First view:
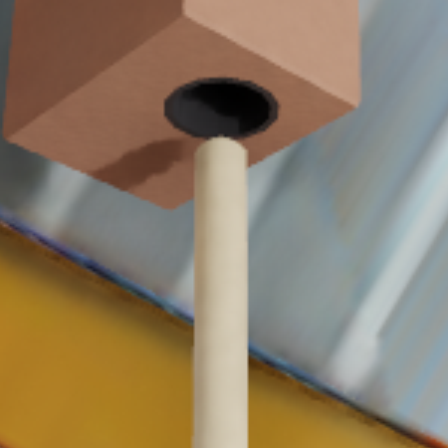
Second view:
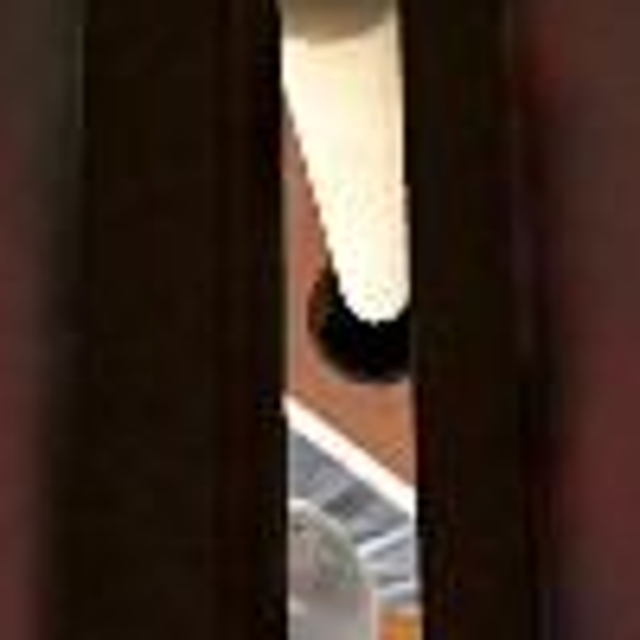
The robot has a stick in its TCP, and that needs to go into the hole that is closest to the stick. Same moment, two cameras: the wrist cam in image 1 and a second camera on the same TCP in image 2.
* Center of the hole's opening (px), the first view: [221, 110]
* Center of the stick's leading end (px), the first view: [220, 144]
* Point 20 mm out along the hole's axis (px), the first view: [214, 314]
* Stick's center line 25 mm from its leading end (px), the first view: [220, 403]
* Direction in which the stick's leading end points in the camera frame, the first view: [0.02, -0.93, 0.38]
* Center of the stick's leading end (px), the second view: [376, 290]
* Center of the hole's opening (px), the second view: [377, 314]
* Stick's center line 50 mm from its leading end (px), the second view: [366, 225]
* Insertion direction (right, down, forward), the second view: [0.02, 0.21, 0.98]
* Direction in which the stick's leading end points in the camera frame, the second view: [0.05, 0.20, 0.98]
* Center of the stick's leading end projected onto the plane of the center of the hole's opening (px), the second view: [375, 293]
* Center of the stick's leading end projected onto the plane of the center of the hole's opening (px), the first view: [221, 119]

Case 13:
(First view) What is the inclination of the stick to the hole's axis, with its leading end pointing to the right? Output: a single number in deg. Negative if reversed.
-2

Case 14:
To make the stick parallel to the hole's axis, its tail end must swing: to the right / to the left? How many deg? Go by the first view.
Left, 2°

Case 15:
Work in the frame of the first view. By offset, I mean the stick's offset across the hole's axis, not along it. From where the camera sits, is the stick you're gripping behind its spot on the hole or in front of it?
Behind

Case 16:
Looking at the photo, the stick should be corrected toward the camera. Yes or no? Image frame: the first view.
Yes

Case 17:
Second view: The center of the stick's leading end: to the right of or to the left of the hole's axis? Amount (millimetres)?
Left, 0.1 mm

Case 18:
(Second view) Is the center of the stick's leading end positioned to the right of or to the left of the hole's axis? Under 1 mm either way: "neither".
neither

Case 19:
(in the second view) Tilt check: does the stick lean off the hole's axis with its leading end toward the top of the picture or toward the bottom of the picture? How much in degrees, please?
Up, 1°

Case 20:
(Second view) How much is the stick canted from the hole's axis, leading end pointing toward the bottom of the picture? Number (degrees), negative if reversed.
-1
